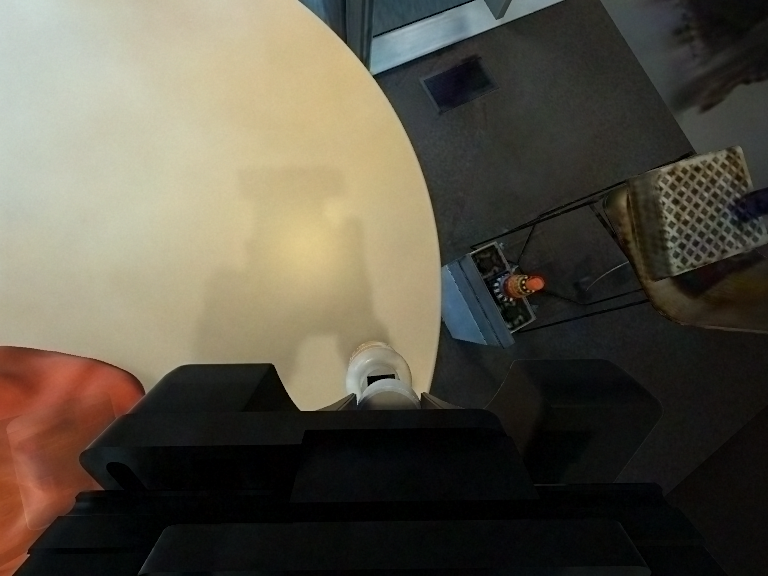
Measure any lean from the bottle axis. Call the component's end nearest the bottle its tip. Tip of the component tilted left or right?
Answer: Right

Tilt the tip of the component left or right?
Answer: Left

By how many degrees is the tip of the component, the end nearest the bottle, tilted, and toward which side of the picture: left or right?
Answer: 9° to the right

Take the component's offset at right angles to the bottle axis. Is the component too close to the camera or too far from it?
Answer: Too far
